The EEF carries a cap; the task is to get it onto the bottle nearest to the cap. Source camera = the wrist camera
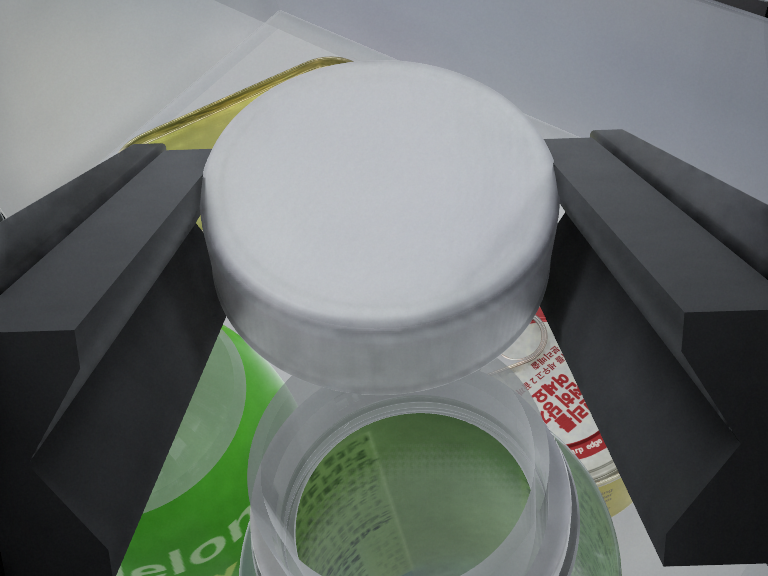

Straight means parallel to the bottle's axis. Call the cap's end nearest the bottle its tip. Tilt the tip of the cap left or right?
Right

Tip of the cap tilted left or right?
Left

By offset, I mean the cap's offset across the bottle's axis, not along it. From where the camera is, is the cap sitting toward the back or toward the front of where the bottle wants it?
back

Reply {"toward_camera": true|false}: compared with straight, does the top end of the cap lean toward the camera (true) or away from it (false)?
{"toward_camera": true}

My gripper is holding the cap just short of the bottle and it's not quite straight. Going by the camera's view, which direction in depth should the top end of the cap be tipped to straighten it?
Away from the camera

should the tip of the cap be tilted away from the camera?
no
